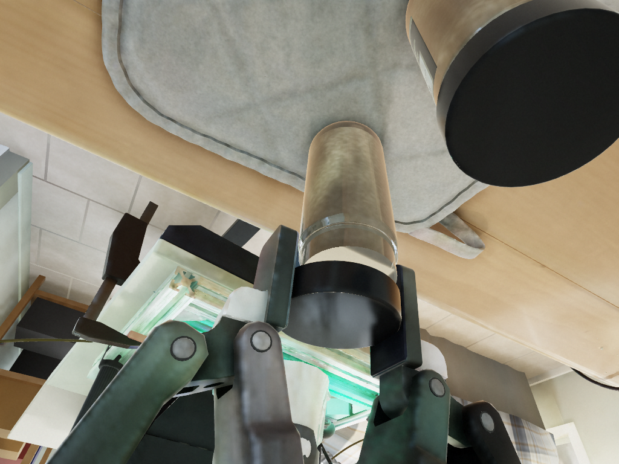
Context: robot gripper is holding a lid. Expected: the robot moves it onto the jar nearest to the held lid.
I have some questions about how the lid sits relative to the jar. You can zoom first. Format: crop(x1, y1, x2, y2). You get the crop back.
crop(240, 170, 430, 360)
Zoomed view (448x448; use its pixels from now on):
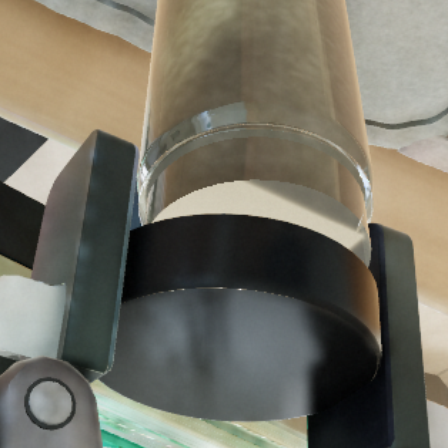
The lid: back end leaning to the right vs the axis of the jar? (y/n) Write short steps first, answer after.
Leading end at (229, 296)
10 mm back along its center line: (226, 357)
If it were straight, that would be at (228, 353)
The difference has a component of 2.1 px to the left
At about 7.05 px/mm, that's 2.1 / 7.05 = 0.3 mm
Its back end leans asin(0.3 / 10) = 2° that way, so its leading end points to the right
Answer: No
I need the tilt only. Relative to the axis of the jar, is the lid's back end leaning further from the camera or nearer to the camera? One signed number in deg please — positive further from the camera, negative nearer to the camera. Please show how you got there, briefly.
Leading end at (229, 296)
10 mm back along its center line: (226, 357)
If it were straight, that would be at (228, 353)
The difference has a component of 4.0 px further from the camera
At about 3.85 px/mm, that's 4.0 / 3.85 = 1.0 mm
Its back end leans asin(1.0 / 10) = 6° that way, so its leading end points nearer to the camera
Answer: 6
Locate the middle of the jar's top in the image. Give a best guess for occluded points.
(255, 258)
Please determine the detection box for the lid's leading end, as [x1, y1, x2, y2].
[85, 212, 377, 361]
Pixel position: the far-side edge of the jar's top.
(254, 323)
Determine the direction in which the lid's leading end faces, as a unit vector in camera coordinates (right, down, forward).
[0.08, -0.77, 0.64]
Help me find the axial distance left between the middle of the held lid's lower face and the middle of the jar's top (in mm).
7.9 mm
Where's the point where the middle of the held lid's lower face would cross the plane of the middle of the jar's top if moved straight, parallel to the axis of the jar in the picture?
(229, 255)
